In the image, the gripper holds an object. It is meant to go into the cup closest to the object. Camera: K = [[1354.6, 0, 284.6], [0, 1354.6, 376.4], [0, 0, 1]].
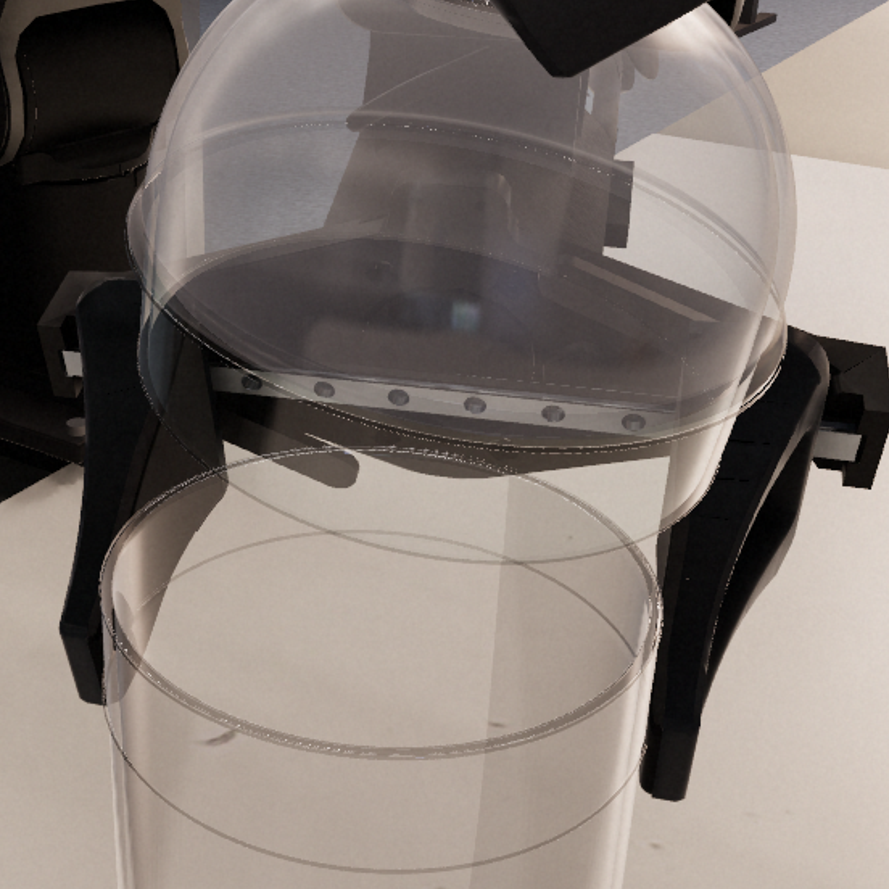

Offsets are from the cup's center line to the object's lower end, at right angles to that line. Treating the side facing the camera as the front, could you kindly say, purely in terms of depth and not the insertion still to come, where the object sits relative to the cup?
In front of it

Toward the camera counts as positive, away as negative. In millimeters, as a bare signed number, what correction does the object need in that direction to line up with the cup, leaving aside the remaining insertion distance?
-5.7

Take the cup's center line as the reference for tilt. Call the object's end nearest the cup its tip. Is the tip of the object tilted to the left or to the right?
The tip is tilted to the left.

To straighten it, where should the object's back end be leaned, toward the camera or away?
It should be leaned away from the camera.

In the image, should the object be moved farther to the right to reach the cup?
No

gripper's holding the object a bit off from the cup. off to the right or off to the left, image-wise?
to the right

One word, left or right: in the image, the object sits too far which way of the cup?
right
